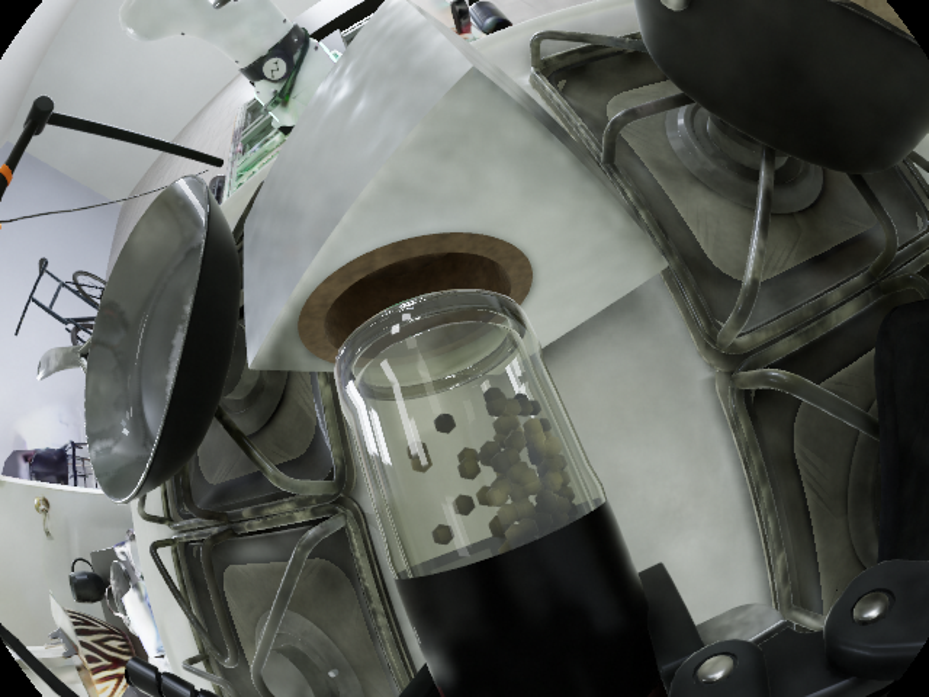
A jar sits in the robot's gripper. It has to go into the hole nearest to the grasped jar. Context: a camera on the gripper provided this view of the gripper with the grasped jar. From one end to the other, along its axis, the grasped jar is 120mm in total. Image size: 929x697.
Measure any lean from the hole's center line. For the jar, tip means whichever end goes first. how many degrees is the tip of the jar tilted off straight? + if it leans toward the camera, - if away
-3°

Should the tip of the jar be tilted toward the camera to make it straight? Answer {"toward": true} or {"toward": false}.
{"toward": true}

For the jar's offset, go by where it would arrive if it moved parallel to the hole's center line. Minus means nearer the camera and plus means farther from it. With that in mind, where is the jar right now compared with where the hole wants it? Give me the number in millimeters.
-5.1 mm

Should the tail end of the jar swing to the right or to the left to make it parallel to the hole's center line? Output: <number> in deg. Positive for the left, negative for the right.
1
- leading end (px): [430, 343]
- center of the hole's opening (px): [421, 314]
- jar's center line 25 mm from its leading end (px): [468, 448]
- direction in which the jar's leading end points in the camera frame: [-0.34, -0.85, 0.41]
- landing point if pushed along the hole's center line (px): [418, 305]
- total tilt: 3°
